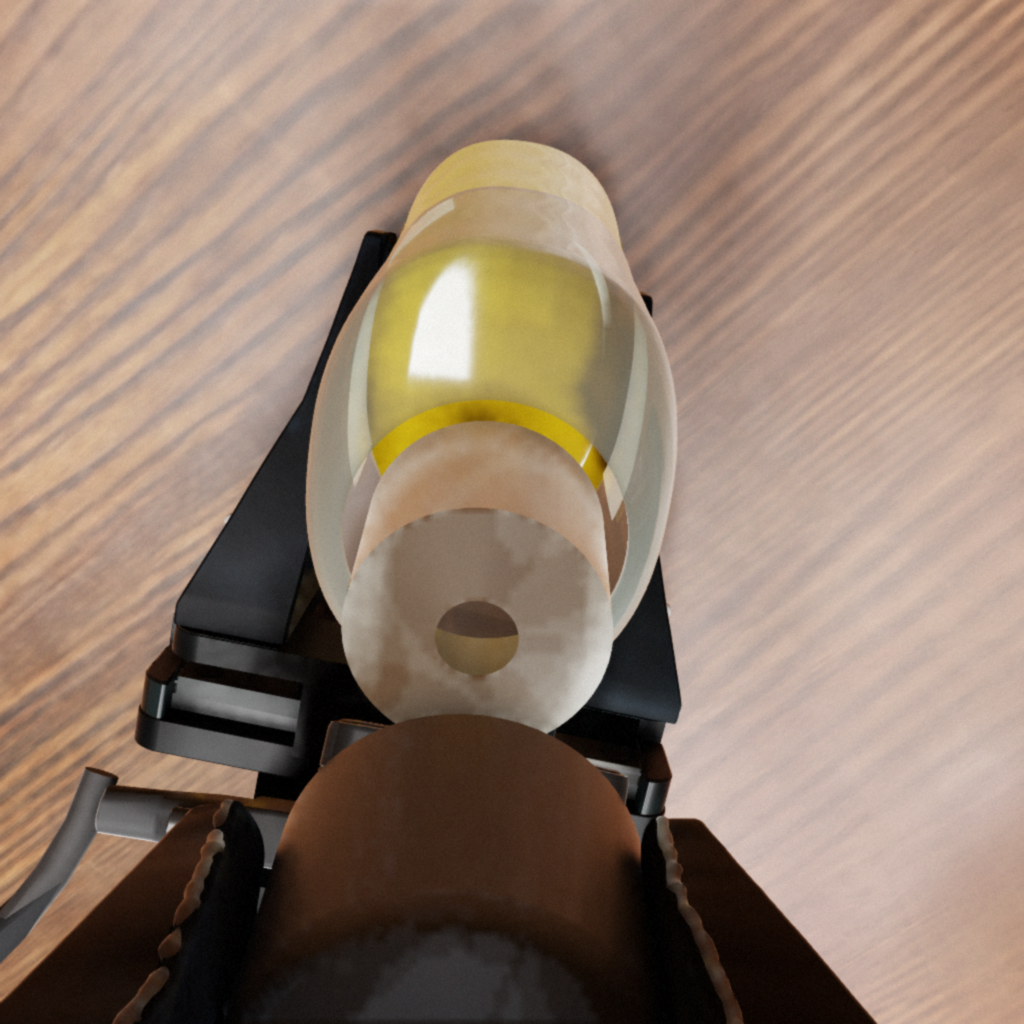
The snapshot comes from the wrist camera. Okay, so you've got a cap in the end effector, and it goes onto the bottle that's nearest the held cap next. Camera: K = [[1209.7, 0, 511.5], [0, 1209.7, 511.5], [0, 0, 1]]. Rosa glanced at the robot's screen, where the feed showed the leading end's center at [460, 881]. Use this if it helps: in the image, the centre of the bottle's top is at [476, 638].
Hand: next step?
Tilt the cap's rear end 6° away from the camera, pivoting on its leading end. Move the cap 15.1 mm toward the camera. Then push it straight on.
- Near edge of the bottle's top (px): [487, 510]
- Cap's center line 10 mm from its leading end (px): [455, 953]
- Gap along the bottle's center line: 16.6 mm
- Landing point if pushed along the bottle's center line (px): [469, 771]
